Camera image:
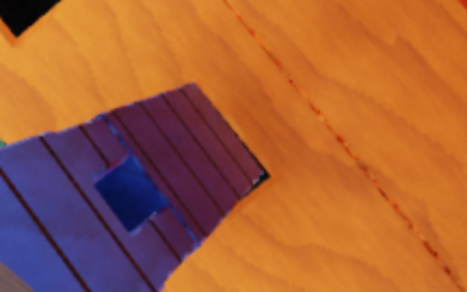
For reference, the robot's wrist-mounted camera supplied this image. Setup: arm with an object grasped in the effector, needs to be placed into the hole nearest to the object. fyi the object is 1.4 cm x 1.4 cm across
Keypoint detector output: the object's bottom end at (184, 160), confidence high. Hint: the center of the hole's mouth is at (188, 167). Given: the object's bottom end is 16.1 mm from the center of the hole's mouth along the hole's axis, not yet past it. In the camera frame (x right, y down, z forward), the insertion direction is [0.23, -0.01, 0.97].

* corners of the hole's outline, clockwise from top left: (103, 156), (196, 80), (275, 177), (180, 253)
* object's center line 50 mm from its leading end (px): (109, 211)
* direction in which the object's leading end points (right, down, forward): [0.20, 0.00, 0.98]
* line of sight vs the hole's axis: 11°
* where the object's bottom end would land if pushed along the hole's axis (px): (204, 147)
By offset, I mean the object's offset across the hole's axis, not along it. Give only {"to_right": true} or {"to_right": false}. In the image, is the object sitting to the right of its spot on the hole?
{"to_right": true}
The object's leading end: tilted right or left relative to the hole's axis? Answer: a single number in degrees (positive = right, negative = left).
-2
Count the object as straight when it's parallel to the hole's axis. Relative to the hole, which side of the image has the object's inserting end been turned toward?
Left
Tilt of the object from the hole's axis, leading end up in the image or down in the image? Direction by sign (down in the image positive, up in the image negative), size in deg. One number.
+1
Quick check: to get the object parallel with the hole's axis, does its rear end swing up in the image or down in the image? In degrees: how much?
down, 1°
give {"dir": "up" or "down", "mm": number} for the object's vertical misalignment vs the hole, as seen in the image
{"dir": "up", "mm": 2.7}
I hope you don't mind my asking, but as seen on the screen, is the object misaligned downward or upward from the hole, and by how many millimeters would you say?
Upward, 2.7 mm
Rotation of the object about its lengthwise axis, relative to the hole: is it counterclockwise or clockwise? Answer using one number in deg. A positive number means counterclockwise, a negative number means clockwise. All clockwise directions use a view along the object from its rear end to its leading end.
-2
